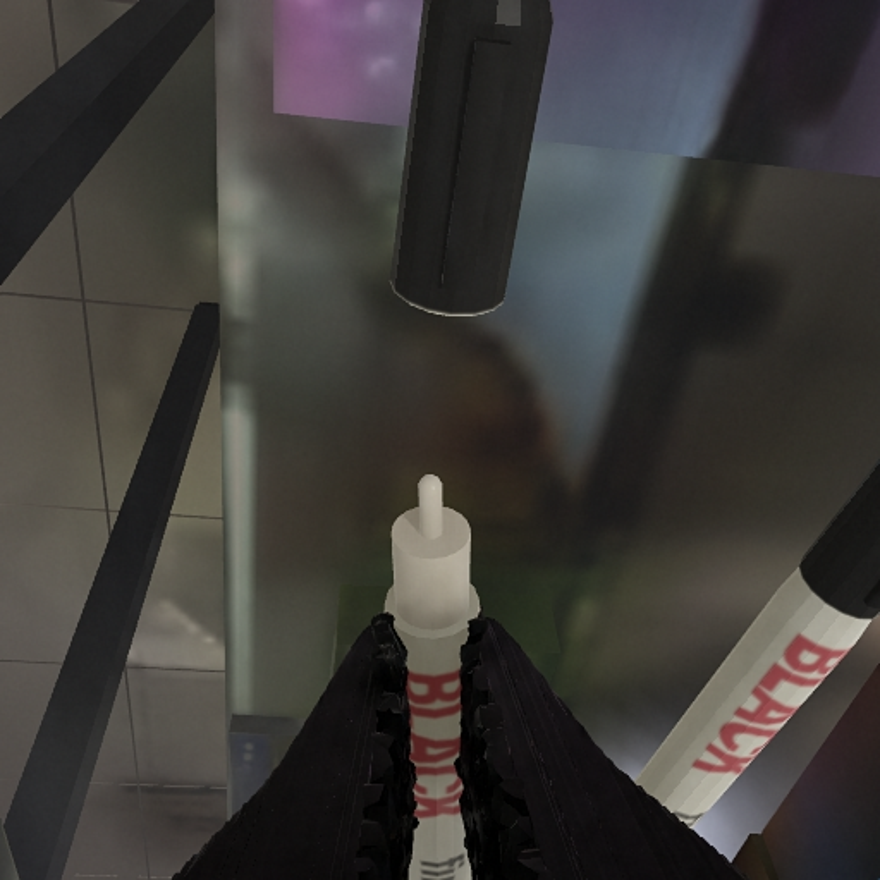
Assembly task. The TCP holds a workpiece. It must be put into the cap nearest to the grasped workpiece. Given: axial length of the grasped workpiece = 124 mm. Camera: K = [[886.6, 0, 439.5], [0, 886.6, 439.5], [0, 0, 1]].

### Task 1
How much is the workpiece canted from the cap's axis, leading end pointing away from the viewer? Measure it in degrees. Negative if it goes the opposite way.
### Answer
-0.7
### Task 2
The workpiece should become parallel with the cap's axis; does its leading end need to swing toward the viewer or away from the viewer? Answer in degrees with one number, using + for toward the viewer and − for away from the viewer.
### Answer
-0.7
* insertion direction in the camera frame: [0.13, -0.80, -0.59]
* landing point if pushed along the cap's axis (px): (450, 344)
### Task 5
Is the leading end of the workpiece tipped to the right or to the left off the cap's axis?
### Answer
left
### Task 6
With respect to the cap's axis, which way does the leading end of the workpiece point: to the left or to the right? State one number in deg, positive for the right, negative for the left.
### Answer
-7.7
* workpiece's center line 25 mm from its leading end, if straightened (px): (401, 658)
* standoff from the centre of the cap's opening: 13.8 mm
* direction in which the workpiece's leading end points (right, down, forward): [-0.01, -0.80, -0.60]
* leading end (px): (430, 476)
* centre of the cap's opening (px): (447, 290)
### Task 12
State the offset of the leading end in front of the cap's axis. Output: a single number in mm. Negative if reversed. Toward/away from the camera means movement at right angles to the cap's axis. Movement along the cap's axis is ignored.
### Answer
9.5
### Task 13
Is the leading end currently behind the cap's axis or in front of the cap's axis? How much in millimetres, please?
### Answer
in front, 9.5 mm
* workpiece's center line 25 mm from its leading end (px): (433, 659)
